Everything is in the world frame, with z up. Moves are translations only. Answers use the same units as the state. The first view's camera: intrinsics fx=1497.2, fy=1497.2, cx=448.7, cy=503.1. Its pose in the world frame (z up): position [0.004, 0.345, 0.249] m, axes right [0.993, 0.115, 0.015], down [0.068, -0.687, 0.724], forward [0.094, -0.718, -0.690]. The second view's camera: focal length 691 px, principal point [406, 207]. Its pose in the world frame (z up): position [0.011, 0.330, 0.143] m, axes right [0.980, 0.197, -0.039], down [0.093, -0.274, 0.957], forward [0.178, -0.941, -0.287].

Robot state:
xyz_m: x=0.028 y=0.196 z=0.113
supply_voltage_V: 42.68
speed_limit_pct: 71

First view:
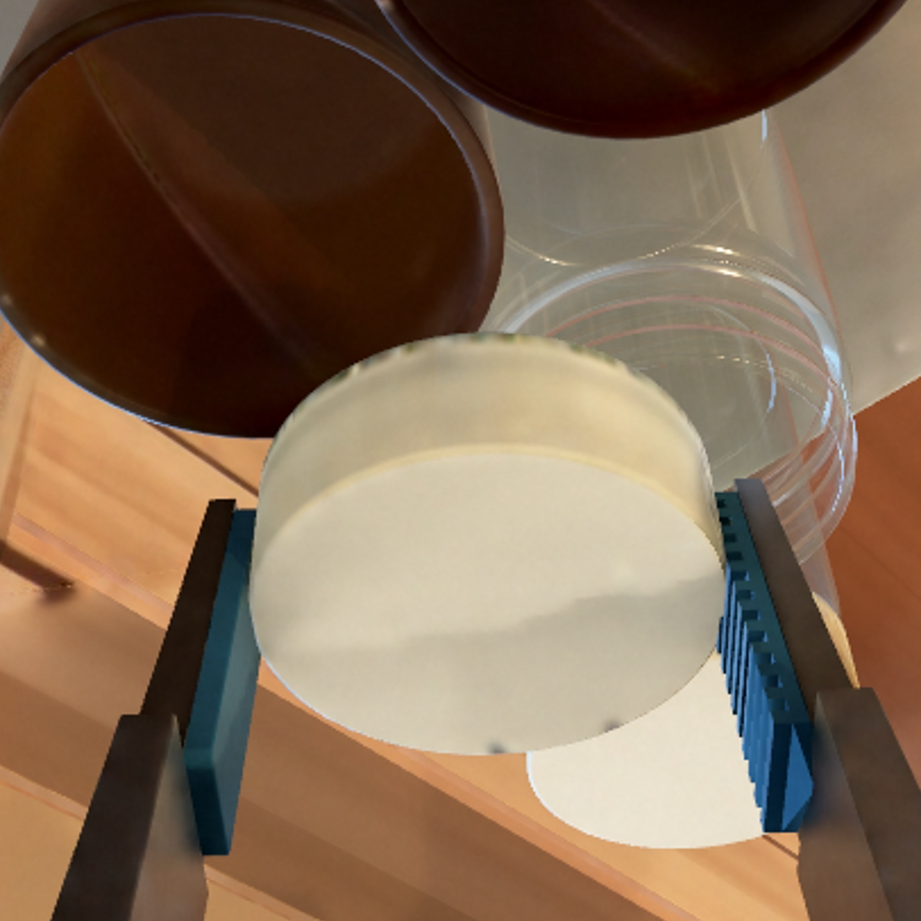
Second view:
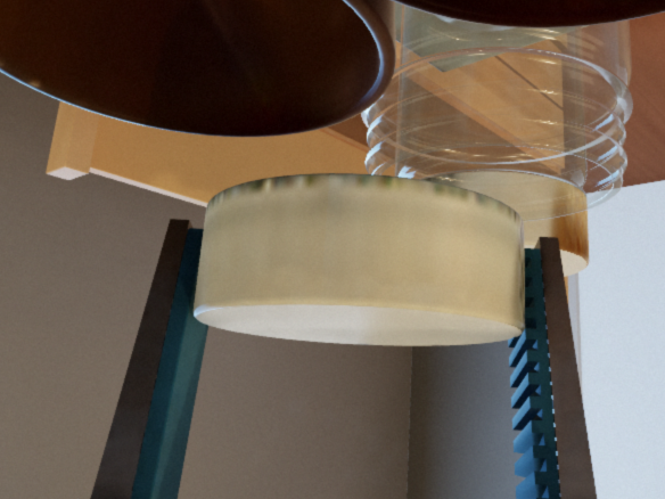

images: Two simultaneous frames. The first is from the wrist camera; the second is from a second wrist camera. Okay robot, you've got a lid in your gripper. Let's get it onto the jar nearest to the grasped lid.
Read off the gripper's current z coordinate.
0.113 m
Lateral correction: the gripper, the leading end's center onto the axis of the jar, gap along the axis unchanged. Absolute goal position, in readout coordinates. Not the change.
x=0.057 y=0.187 z=0.113
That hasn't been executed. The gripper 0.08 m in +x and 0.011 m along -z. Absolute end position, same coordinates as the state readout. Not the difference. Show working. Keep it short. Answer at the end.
Now at x=0.028 y=0.196 z=0.113
Move by x=0.080 y=0.000 z=-0.011
x: 0.028 + 0.080 = 0.108
y: 0.196 + 0.000 = 0.196
z: 0.113 - 0.011 = 0.102
Answer: x=0.108 y=0.196 z=0.102
